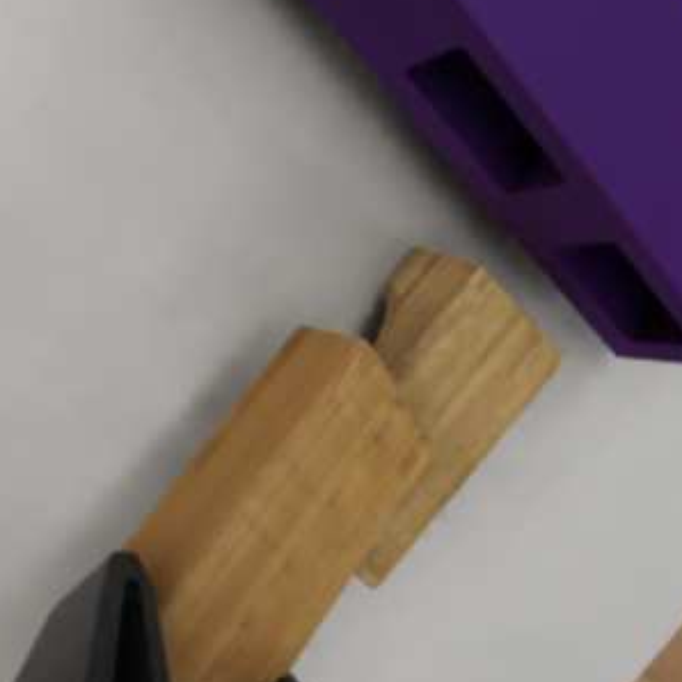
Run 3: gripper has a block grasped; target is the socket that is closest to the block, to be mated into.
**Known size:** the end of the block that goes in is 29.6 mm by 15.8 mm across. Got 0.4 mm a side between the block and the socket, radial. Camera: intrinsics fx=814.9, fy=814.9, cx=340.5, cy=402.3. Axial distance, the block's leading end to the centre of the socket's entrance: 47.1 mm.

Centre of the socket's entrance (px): [486, 127]
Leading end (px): [372, 386]
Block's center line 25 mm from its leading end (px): [285, 506]
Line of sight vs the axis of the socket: 58°
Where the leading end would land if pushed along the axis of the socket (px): [517, 176]
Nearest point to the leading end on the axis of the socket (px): [331, 345]

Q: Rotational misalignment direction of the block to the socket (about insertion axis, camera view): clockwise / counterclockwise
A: clockwise

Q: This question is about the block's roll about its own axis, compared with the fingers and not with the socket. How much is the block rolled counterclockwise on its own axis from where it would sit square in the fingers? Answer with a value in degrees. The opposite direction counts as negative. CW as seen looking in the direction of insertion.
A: -16

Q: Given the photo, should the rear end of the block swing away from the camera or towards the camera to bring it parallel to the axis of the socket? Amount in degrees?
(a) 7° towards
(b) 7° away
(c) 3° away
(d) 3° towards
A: b

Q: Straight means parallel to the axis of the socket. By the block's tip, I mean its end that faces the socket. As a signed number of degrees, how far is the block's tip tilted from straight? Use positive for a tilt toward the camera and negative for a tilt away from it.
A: -7°

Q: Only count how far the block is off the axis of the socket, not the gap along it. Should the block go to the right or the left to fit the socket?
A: It should go to the left.

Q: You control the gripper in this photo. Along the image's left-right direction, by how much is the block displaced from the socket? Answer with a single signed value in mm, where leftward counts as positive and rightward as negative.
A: -9.3 mm

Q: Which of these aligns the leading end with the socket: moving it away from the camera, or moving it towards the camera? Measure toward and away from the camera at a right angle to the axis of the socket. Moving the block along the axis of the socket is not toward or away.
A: Towards

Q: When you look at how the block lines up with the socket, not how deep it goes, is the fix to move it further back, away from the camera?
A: No
